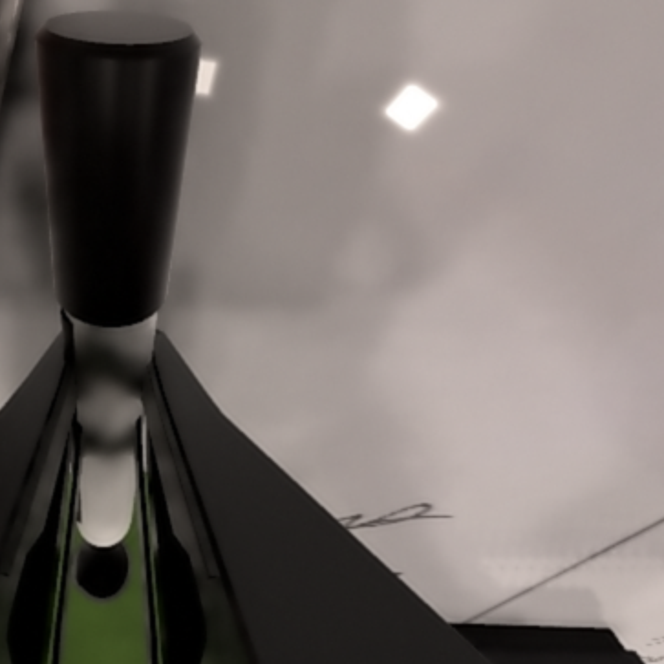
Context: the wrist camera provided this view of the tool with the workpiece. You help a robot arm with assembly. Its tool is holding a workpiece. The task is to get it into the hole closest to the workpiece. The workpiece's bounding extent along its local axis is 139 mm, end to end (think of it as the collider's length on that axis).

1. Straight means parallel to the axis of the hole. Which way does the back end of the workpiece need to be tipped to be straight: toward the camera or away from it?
The back end needs to be tipped away from the camera.
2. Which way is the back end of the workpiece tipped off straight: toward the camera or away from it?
The back end is tipped toward the camera.
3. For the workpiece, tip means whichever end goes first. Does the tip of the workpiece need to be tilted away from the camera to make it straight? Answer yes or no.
no
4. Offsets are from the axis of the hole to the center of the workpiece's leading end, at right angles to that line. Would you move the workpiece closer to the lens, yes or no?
Yes
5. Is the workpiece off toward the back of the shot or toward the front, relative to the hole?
Toward the back
